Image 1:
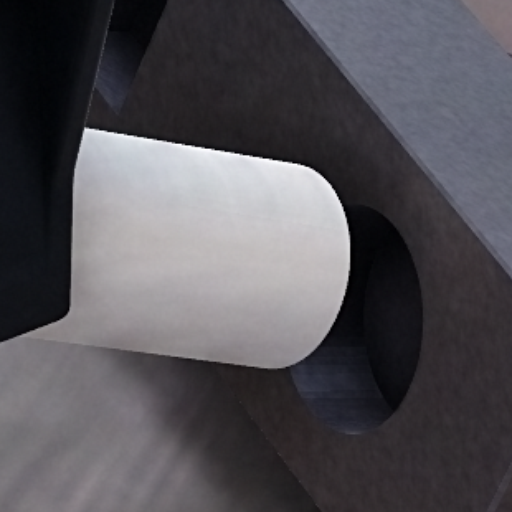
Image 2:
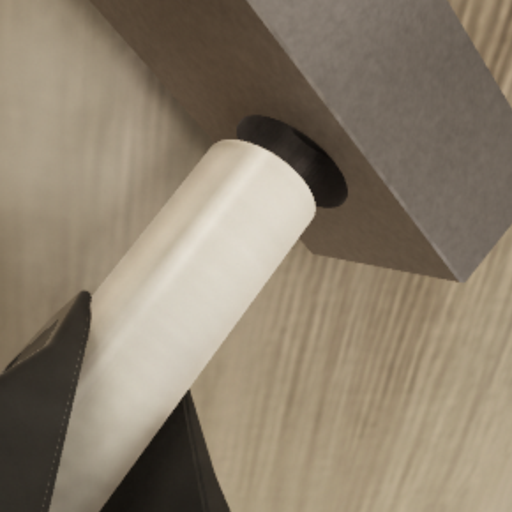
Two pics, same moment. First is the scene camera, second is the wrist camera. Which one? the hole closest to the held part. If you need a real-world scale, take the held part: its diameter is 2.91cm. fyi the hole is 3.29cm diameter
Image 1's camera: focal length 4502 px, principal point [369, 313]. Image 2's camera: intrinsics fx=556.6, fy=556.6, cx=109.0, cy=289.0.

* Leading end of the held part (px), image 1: [282, 266]
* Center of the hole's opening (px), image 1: [351, 318]
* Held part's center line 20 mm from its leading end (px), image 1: [173, 249]
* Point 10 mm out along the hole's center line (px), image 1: [295, 319]
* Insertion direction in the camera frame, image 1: [0.79, 0.00, 0.61]
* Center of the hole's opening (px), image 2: [289, 163]
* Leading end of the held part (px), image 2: [259, 184]
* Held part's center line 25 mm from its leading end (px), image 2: [198, 264]
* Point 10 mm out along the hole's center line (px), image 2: [264, 193]
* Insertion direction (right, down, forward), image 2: [0.65, -0.76, 0.06]
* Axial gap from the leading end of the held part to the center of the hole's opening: 12 mm
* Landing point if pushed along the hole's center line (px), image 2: [290, 147]
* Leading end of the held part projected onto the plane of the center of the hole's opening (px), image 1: [348, 266]

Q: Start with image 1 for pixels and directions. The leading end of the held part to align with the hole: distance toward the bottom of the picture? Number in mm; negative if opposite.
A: 7

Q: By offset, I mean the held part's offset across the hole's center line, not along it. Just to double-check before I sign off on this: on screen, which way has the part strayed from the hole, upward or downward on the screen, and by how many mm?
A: Upward, 7 mm

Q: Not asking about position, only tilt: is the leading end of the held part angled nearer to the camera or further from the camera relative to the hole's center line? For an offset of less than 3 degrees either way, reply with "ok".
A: Further

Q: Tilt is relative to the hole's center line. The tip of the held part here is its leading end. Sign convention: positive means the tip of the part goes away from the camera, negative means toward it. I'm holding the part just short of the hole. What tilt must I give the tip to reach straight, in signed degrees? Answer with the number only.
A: -4

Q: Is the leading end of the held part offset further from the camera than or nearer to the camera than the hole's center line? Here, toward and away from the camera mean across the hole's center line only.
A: Further

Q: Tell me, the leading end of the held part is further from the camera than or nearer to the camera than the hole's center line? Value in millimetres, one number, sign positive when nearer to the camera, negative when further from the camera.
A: -1
